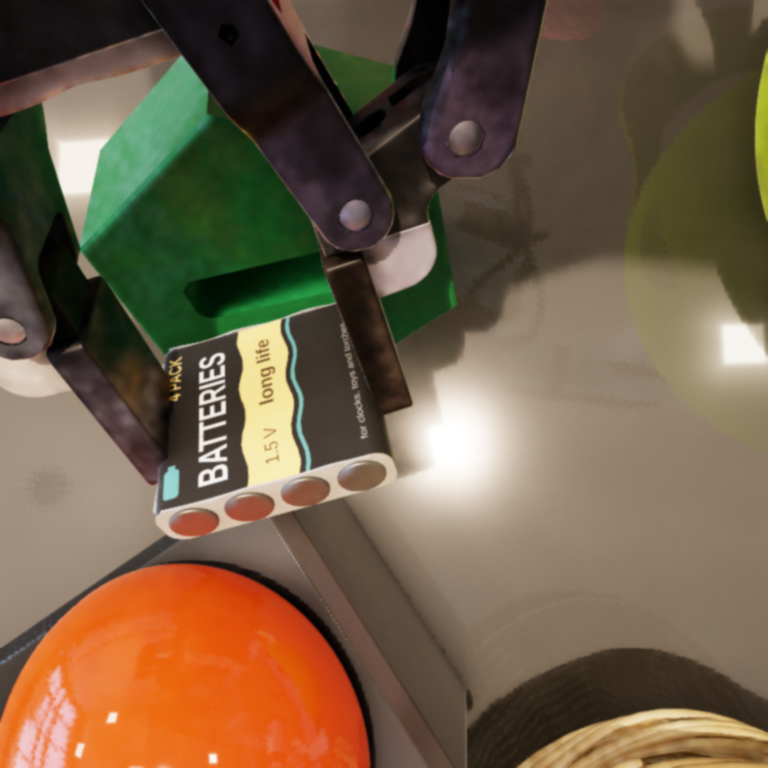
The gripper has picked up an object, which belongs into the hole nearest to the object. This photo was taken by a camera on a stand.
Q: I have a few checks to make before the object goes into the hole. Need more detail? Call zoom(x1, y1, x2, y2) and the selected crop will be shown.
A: zoom(70, 120, 460, 510)
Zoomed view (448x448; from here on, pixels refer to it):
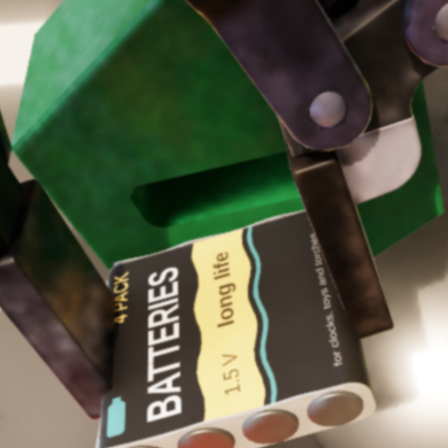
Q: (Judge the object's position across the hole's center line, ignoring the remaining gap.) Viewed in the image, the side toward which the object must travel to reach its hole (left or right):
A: Right
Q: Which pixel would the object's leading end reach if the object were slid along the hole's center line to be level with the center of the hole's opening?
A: (222, 199)
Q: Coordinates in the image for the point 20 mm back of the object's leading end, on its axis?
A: (229, 328)
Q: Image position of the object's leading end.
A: (222, 251)
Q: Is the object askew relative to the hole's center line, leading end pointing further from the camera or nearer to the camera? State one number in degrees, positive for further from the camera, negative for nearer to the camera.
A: 7
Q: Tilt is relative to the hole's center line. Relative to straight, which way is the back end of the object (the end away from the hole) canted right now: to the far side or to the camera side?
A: Camera side
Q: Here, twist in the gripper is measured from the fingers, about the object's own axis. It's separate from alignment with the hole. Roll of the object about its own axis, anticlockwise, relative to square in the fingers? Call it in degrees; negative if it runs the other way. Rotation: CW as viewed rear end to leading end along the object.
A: 0
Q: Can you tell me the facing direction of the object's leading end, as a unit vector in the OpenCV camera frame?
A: [-0.18, -0.74, 0.65]
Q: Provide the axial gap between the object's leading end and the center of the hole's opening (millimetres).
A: 14.0
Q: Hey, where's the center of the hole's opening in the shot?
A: (247, 185)
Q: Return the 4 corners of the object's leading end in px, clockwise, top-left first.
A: (101, 264), (325, 199), (339, 239), (127, 300)
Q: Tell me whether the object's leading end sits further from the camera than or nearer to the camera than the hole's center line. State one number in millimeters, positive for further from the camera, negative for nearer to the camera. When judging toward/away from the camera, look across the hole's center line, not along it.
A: 3.9
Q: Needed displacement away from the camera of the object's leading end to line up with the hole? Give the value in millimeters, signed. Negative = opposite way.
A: -3.9
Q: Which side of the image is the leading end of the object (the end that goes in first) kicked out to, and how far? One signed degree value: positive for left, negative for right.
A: 3°
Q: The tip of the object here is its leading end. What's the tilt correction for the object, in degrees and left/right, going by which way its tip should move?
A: 3° right
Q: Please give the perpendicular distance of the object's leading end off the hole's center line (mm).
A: 6.5
